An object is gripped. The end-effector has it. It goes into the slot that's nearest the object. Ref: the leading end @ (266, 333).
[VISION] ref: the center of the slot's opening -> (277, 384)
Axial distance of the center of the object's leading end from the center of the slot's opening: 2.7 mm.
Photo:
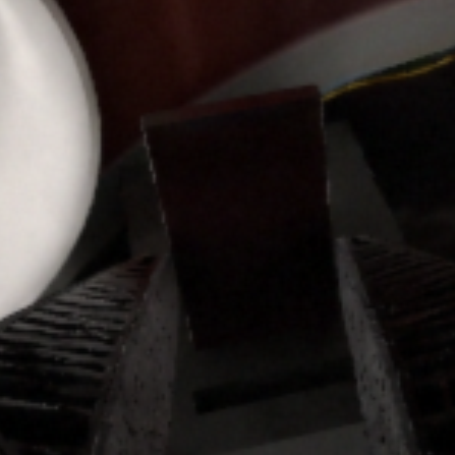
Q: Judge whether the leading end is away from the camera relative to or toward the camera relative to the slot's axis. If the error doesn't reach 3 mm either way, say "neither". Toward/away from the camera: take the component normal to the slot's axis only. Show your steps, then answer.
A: Leading end at (266, 333), slot at (277, 384)
Gap along the axis ≈ 2.7 mm
Pushed straight in, it lands at (267, 343)
Its miss has a component of 41.5 px away from the camera
Scale that way ≈ 4.39 px/mm
Offset = 41.5 / 4.39 = 9.5 mm
Answer: away

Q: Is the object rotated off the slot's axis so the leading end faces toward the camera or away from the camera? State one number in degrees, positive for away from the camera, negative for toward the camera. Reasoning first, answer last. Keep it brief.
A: If it were straight, the object would be seen about 44° from end-on
It's seen about 35° from end-on
Its tail end leans 44 - 35 = 9° toward the camera, so its leading end points away from the camera
Answer: 9

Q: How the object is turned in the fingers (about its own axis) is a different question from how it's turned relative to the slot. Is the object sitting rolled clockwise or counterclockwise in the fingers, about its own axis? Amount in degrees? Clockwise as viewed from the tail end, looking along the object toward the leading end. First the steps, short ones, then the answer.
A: Across its leading end, its midline runs from (193, 347) to (337, 319)
Square in the fingers, that would run from (193, 340) to (339, 326)
So it's rolled about 7° counterclockwise
Answer: counterclockwise, 7 degrees
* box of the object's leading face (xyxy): [193, 313, 339, 353]
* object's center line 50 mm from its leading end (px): (235, 132)
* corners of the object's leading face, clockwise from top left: (193, 341), (336, 313), (339, 324), (194, 353)
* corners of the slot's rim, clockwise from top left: (192, 391), (355, 354), (363, 377), (196, 415)
